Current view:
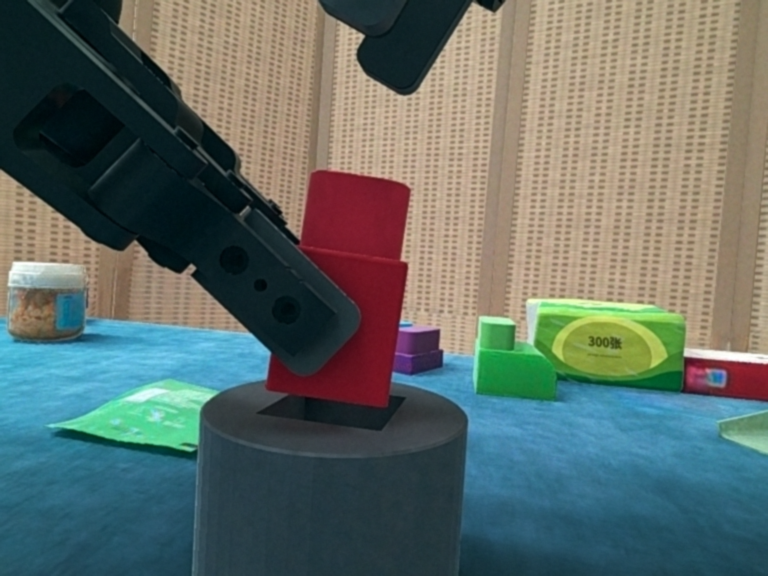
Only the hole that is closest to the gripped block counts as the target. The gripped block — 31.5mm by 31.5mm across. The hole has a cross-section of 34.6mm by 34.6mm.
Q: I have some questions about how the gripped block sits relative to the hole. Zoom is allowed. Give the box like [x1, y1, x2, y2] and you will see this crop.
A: [80, 80, 540, 540]
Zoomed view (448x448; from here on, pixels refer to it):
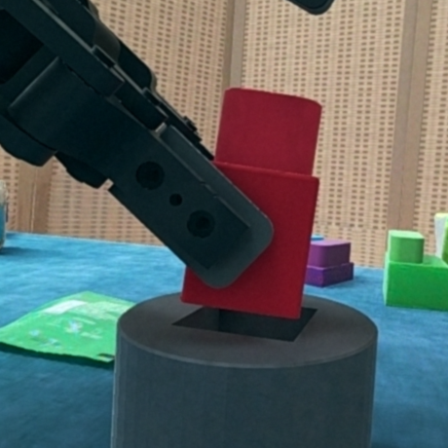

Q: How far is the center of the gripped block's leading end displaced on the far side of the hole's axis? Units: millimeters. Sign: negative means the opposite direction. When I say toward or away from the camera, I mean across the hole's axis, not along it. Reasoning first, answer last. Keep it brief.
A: Bottom at (245, 297), hole at (251, 316)
Gap along the axis ≈ 6.2 mm
Pushed straight in, it lands at (244, 318)
Its miss has a component of 2.8 px toward the camera
Scale that way ≈ 0.97 px/mm
Offset = 2.8 / 0.97 = 2.9 mm
Answer: -2.9

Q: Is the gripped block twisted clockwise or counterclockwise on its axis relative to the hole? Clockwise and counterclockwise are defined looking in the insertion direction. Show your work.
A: Across its bottom, its midline runs from (192, 289) to (298, 305)
Matched to the hole, that would run from (196, 287) to (296, 308)
So it's rolled about 14° counterclockwise
Answer: counterclockwise

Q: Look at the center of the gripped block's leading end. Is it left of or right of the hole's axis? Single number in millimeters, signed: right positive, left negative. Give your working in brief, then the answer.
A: Bottom at (245, 297), hole at (251, 316)
Gap along the axis ≈ 6.2 mm
Pushed straight in, it lands at (244, 318)
Its miss has a component of 6.9 px left
Scale that way ≈ 3.37 px/mm
Offset = 6.9 / 3.37 = 2.0 mm
Answer: -2.0

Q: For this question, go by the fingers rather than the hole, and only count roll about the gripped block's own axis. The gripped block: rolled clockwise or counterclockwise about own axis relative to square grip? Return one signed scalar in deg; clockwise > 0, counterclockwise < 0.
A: +1

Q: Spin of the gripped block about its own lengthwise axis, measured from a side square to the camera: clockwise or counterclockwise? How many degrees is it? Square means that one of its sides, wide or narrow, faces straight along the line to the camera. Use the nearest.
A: clockwise, 4°
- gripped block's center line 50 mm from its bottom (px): (270, 129)
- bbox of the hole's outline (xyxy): [170, 297, 318, 342]
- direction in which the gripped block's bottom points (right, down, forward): [-0.15, 0.99, 0.01]
